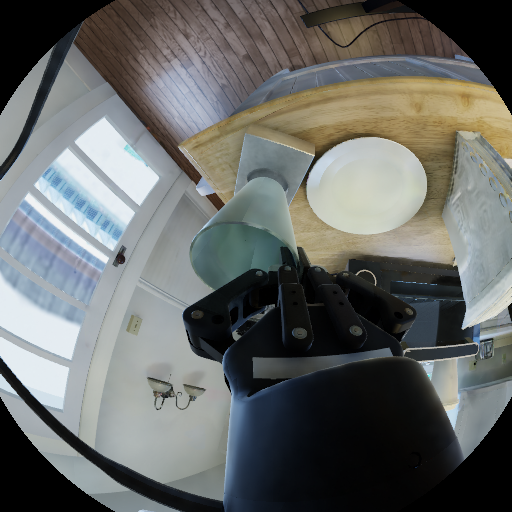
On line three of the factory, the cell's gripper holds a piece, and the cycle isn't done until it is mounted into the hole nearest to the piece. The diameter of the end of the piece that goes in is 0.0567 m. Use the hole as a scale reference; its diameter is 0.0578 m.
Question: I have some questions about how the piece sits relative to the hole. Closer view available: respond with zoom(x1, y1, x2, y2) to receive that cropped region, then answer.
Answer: zoom(170, 170, 380, 380)
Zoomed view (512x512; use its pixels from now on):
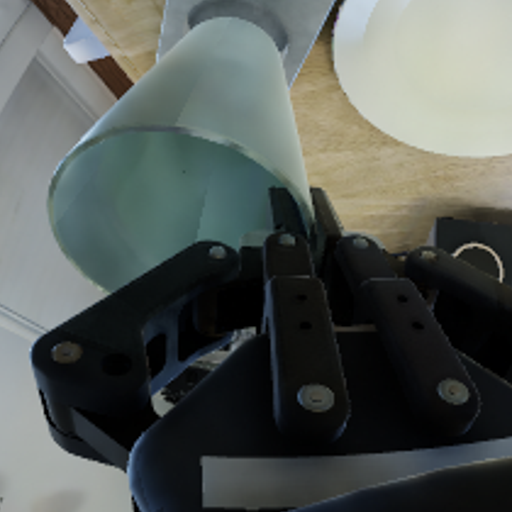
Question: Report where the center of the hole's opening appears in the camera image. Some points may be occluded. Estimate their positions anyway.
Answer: [234, 38]
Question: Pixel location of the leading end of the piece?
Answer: [229, 65]
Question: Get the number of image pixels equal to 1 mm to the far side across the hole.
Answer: 1.4
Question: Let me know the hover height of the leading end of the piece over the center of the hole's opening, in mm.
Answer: 20.0
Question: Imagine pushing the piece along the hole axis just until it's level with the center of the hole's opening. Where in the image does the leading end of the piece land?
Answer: [236, 40]
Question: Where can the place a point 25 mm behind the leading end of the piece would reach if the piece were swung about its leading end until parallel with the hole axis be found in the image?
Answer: [218, 100]
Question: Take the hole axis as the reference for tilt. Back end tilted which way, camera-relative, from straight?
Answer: Toward the camera.
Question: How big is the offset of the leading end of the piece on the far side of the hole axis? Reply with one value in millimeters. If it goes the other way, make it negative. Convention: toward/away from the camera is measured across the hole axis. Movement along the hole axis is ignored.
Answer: 1.2
